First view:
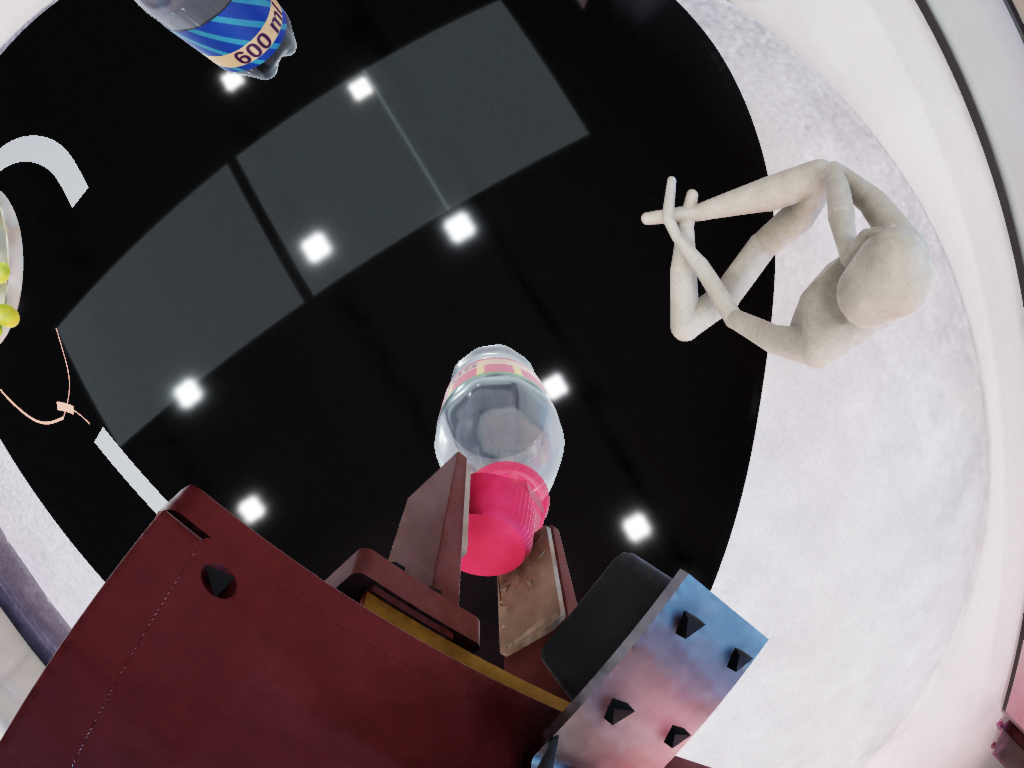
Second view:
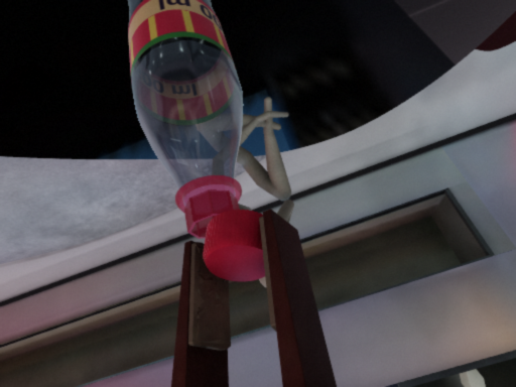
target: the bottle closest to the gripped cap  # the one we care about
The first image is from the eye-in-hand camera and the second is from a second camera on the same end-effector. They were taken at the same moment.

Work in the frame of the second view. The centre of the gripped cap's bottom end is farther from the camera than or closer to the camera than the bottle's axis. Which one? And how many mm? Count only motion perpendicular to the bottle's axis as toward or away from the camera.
4 mm closer
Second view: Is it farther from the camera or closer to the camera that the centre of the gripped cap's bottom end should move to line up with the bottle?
Farther
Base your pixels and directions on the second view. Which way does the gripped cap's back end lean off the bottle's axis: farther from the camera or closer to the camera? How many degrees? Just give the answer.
14.5° closer
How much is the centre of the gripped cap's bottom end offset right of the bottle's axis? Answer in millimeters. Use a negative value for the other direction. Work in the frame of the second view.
+11
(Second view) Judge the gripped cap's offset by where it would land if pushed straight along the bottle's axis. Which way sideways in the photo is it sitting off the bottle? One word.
right
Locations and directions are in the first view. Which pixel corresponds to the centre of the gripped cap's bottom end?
(487, 509)
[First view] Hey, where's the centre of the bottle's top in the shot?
(508, 523)
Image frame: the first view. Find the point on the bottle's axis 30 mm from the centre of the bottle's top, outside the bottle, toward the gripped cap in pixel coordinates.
(513, 572)
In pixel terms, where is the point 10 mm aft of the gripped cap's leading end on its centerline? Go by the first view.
(482, 532)
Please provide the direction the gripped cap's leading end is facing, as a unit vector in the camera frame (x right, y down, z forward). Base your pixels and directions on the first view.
[0.12, -0.49, 0.86]
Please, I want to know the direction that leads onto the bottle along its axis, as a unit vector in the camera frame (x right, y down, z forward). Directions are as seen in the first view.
[-0.06, -0.21, 0.97]
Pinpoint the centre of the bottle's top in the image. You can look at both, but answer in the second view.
(215, 226)
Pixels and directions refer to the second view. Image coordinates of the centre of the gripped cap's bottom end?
(241, 232)
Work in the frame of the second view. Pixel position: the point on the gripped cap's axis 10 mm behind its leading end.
(240, 252)
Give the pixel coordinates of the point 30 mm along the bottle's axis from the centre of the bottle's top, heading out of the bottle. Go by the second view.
(228, 292)
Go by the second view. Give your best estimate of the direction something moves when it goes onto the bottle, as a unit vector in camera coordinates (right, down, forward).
[-0.25, -0.83, 0.49]
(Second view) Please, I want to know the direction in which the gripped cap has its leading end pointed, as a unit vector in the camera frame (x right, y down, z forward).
[0.00, -0.71, 0.70]
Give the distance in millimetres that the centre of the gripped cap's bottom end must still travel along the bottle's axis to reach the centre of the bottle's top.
8 mm
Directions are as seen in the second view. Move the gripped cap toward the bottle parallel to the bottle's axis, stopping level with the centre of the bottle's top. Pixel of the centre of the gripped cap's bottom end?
(238, 217)
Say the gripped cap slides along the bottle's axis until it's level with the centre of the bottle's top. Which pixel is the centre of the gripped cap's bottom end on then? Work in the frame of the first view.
(487, 499)
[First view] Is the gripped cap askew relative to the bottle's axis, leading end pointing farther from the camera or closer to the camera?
Closer
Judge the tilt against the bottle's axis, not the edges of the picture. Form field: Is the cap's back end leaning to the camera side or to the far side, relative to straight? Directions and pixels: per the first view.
The back end leans 17.0° to the far side.
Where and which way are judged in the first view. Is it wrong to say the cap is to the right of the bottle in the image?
Yes
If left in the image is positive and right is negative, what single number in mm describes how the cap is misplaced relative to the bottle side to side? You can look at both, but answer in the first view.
+6 mm
